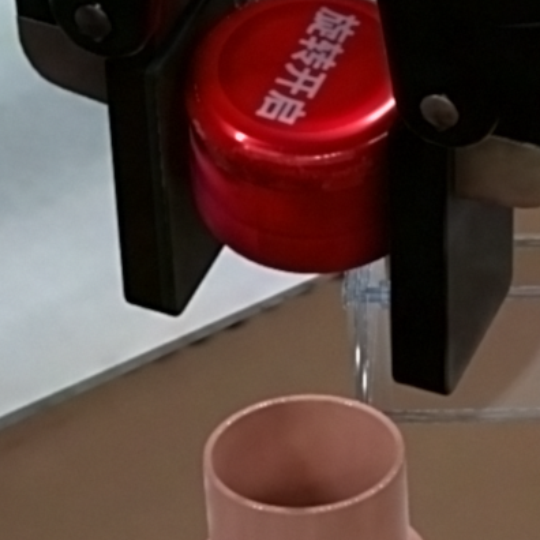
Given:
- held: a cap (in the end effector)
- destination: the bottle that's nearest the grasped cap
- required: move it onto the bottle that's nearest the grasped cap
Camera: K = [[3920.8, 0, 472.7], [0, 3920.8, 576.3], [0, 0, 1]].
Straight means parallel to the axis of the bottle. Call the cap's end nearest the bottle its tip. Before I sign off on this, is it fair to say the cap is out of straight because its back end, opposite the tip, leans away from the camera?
No
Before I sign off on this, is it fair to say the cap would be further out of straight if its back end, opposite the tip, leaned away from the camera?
No
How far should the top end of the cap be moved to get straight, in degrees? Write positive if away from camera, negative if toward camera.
+16°
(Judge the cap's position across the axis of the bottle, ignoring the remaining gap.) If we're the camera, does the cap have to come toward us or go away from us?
toward us
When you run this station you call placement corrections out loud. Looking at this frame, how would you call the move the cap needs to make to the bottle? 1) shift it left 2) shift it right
1
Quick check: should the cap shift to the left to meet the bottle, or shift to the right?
It should shift to the left.
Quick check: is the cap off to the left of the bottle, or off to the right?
It's off to the right.
